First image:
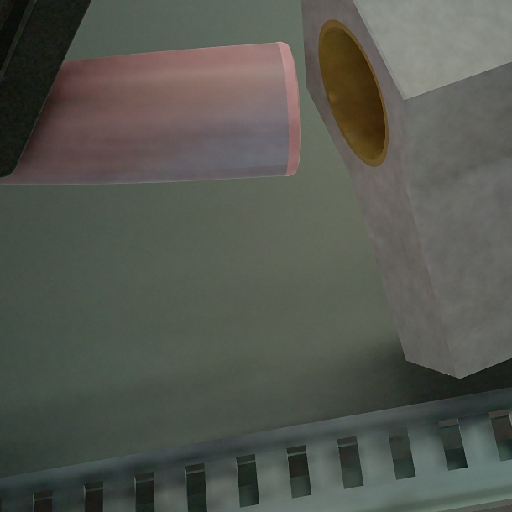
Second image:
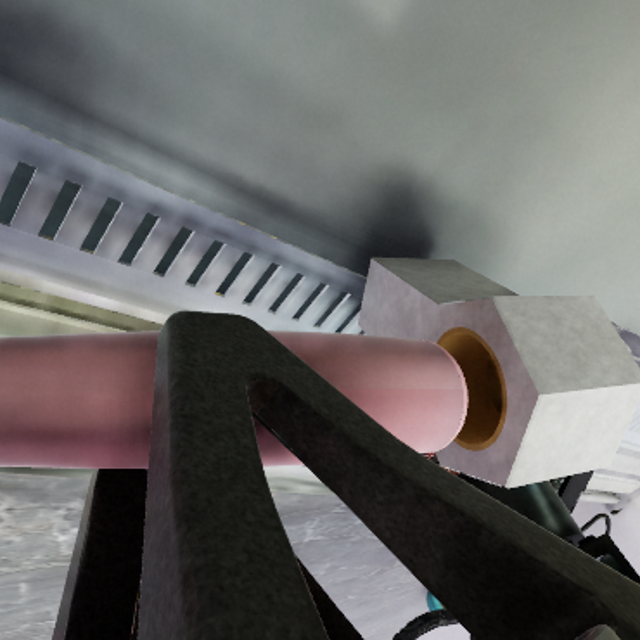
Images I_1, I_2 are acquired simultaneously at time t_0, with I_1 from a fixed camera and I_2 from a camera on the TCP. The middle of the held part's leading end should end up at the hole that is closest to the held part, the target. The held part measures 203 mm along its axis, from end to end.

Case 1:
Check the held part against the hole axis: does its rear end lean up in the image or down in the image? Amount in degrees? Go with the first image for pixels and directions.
up, 18 deg
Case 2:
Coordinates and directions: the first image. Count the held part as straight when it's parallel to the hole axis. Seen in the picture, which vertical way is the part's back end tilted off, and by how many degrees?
Up, 18°
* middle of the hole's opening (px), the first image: (352, 93)
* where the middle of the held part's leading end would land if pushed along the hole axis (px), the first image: (351, 90)
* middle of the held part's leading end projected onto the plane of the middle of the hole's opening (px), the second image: (465, 388)
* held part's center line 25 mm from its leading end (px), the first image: (176, 112)
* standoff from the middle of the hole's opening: 13.2 mm
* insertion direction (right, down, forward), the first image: [0.88, -0.33, 0.33]
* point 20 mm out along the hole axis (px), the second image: (399, 394)
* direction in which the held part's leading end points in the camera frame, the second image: [0.69, 0.08, 0.72]
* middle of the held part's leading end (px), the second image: (423, 392)
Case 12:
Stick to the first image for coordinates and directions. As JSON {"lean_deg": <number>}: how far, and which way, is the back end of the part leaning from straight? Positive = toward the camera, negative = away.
{"lean_deg": -10}
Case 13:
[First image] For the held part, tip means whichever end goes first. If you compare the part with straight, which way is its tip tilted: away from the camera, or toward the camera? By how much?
Toward the camera, 10 degrees
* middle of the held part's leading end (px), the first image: (295, 110)
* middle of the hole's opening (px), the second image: (464, 387)
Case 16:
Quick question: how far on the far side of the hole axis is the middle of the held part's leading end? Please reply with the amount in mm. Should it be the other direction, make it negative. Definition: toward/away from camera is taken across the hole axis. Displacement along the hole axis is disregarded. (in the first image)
0.0
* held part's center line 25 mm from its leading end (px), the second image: (356, 398)
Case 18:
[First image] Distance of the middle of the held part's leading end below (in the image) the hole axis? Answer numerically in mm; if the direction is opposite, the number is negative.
-0.6
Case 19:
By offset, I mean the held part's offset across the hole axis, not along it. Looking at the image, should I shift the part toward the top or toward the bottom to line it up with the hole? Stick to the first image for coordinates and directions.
Shift it toward the bottom of the image.
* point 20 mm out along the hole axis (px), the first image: (267, 123)
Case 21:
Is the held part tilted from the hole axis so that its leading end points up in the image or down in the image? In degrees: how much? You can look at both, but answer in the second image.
0 deg
